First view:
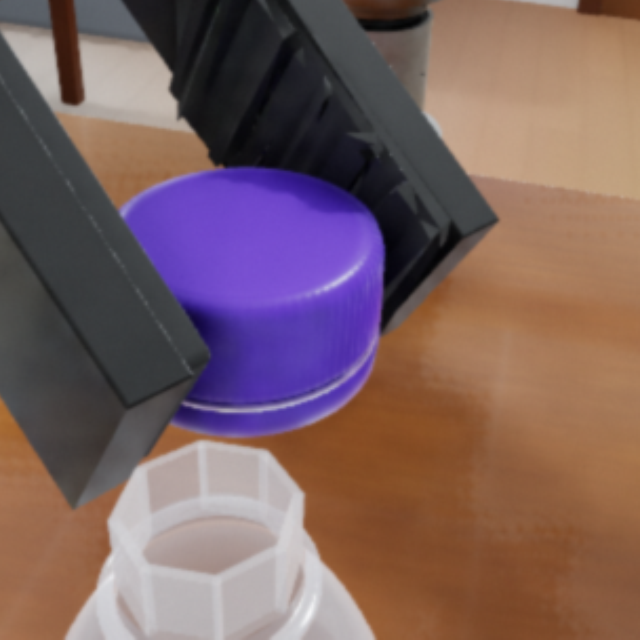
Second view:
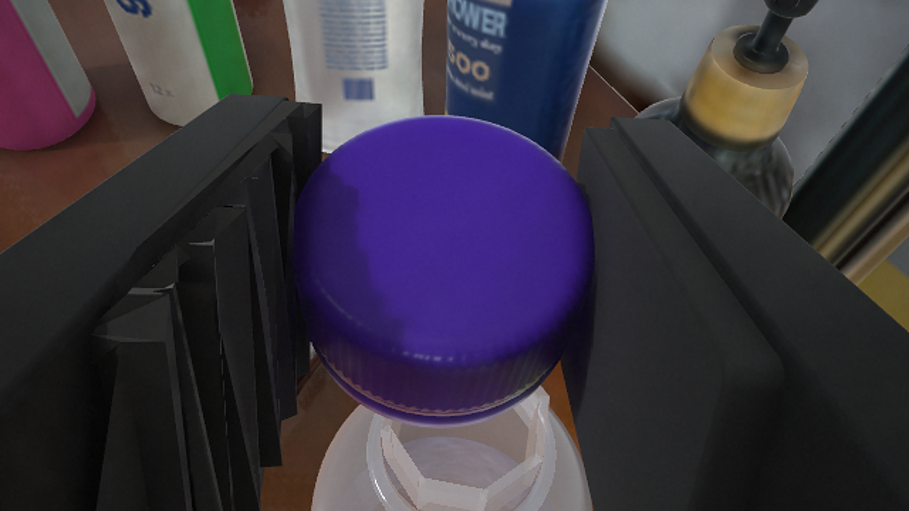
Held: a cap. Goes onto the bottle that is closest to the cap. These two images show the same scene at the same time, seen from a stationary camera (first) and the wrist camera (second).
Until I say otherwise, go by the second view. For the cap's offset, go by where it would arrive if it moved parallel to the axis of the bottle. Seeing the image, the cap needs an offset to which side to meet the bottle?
The right

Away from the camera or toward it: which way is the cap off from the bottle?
away

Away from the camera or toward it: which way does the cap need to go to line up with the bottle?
toward
